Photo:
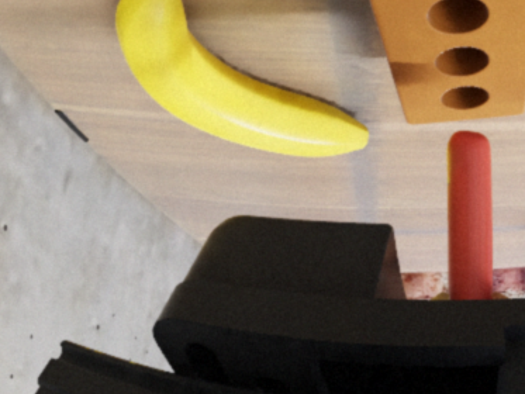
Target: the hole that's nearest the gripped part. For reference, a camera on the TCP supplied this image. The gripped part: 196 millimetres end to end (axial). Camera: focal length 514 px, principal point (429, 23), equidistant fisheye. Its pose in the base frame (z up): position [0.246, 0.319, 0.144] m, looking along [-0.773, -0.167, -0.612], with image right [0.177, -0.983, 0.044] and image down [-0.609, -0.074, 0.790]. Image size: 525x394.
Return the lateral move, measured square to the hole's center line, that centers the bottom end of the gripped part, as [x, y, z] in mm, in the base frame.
[4.2, 1.2, 0.0]
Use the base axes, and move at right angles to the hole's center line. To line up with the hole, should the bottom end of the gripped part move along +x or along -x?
+x
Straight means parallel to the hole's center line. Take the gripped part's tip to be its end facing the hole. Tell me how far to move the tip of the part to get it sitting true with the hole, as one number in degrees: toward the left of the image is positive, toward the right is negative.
8°
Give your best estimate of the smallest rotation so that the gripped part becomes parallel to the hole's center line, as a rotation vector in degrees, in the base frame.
[8, 1, 0]
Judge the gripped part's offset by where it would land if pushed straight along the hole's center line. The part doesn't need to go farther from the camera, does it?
No, it doesn't.
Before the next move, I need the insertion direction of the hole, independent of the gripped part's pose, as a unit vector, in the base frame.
[0.00, 0.00, -1.00]
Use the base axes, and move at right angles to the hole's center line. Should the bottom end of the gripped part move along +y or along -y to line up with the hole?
+y
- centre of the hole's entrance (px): (461, 62)
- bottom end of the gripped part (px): (468, 134)
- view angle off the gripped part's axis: 64°
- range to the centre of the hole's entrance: 19.0 cm
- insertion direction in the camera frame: [-0.04, -0.79, 0.61]
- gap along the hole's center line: 27.3 mm
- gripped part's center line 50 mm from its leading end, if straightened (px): (480, 276)
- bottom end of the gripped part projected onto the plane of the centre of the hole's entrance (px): (462, 68)
